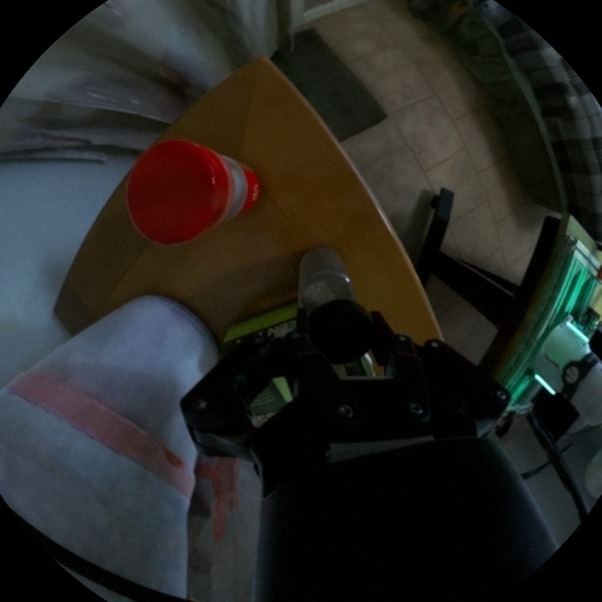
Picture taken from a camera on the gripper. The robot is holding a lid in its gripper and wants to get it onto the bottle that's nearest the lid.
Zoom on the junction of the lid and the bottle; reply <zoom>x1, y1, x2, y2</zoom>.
<zoom>270, 260, 400, 390</zoom>
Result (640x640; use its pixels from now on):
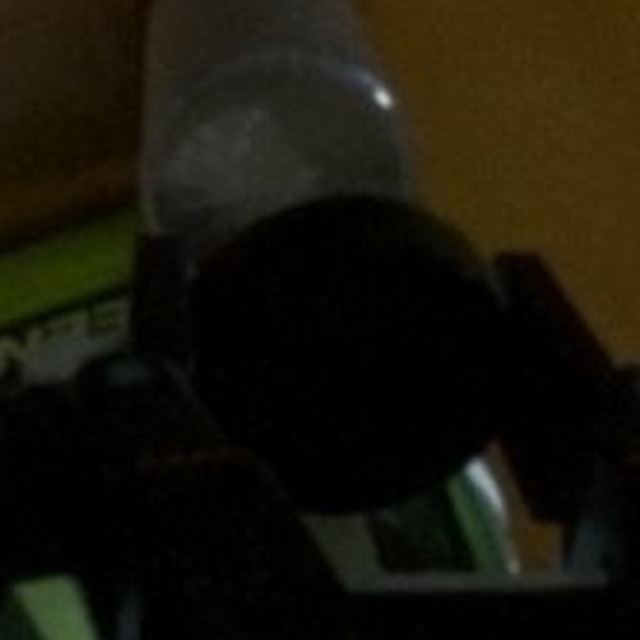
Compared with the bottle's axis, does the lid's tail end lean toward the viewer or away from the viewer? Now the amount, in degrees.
away, 3°
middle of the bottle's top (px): (283, 191)
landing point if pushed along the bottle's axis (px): (321, 253)
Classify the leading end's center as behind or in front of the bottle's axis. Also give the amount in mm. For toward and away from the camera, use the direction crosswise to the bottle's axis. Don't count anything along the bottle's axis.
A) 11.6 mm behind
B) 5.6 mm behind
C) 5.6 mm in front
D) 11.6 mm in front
A
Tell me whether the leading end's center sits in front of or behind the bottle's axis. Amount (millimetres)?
behind, 11.6 mm
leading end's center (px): (340, 338)
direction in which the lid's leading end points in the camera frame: [0.01, -0.49, 0.87]
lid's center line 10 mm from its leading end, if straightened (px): (349, 379)
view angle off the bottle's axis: 26°
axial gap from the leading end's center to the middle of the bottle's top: 24.5 mm
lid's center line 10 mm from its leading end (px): (350, 383)
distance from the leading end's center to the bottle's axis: 12.2 mm
